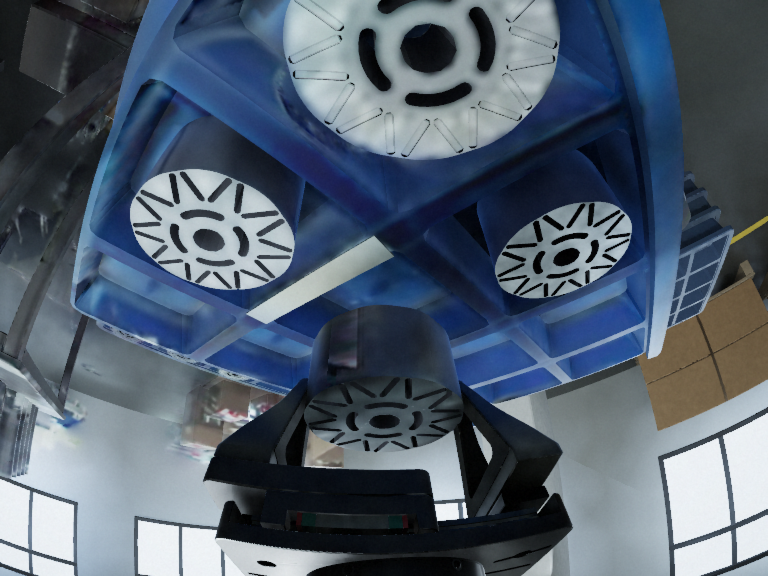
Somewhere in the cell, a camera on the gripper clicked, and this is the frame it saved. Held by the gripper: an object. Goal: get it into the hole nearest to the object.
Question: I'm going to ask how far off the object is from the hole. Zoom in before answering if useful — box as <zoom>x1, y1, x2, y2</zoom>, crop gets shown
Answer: <zoom>200, 110, 590, 500</zoom>
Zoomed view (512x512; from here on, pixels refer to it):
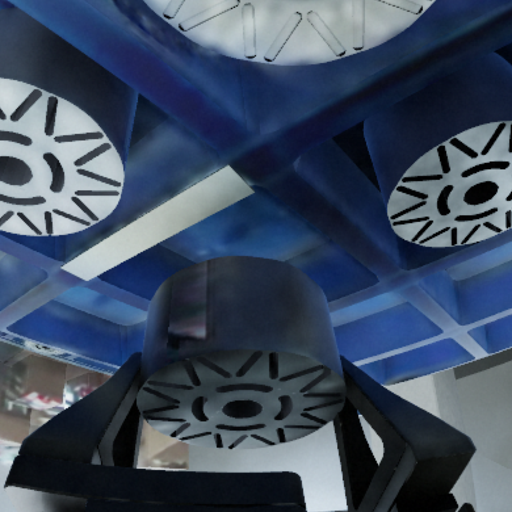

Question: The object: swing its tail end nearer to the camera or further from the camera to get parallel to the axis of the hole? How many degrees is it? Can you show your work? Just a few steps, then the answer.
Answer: If it were straight, the object would be seen about 68° from end-on
It's seen about 51° from end-on
Its tail end leans 68 - 51 = 17° nearer to the camera, so its leading end points further from the camera
Final answer: 17 degrees further

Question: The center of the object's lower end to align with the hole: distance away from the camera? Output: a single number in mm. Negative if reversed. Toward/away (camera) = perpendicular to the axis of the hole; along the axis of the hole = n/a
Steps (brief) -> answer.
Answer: Leading end at (238, 322), hole at (244, 280)
Gap along the axis ≈ 29.5 mm
Pushed straight in, it lands at (235, 260)
Its miss has a component of 20.4 px nearer to the camera
Scale that way ≈ 1.04 px/mm
Offset = 20.4 / 1.04 = 19.6 mm
Final answer: 19.6
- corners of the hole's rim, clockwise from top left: (93, 276), (259, 181), (384, 281), (237, 334)
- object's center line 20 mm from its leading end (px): (240, 362)
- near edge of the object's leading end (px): (234, 255)
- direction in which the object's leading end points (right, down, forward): [-0.04, -0.63, 0.77]
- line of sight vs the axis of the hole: 63 degrees
